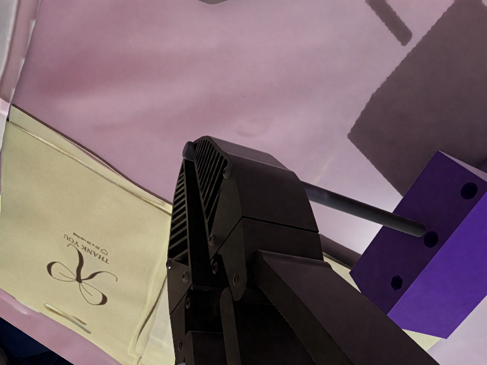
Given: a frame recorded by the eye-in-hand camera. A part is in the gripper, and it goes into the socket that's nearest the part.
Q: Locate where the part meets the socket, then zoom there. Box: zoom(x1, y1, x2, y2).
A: zoom(370, 180, 470, 280)
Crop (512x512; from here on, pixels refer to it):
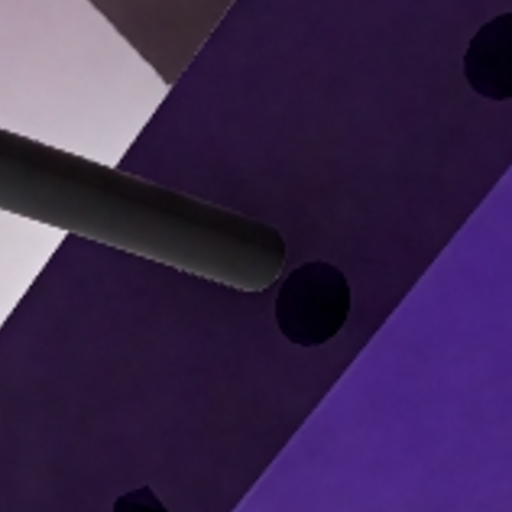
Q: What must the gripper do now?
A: Move the part 3 mm down in the image and 3 mm closer to the camera. Then guide it straight in.
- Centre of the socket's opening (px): x=312, y=303
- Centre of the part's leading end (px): x=260, y=258
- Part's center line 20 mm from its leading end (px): x=125, y=211
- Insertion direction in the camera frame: [0.88, 0.30, 0.36]
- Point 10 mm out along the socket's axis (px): x=246, y=280
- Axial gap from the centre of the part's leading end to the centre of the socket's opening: 6 mm
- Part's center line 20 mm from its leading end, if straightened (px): x=125, y=209
